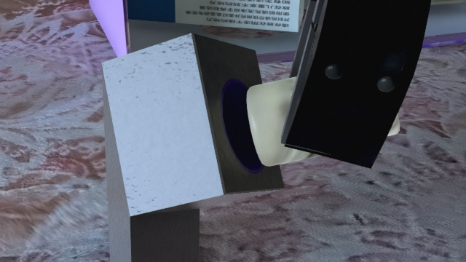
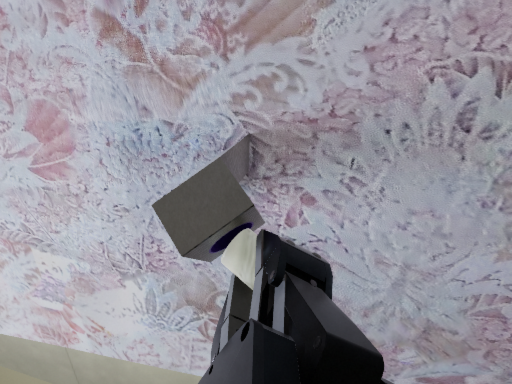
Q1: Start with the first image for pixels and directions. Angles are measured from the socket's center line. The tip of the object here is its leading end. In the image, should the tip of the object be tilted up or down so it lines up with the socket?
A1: down
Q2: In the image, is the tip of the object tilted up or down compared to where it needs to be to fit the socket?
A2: up
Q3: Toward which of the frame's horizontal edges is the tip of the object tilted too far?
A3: Toward the top edge
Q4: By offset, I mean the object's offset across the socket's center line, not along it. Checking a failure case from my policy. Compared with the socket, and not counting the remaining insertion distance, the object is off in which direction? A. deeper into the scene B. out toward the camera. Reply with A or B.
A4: B
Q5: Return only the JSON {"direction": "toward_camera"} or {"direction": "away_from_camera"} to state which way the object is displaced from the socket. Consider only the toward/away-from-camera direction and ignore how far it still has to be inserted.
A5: {"direction": "toward_camera"}
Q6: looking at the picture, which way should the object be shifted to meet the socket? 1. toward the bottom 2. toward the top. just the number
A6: 2
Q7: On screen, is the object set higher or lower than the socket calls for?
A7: lower
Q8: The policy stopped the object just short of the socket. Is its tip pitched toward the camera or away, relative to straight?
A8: Its tip is pitched toward the camera.
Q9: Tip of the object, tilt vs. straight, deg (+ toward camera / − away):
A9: 16°
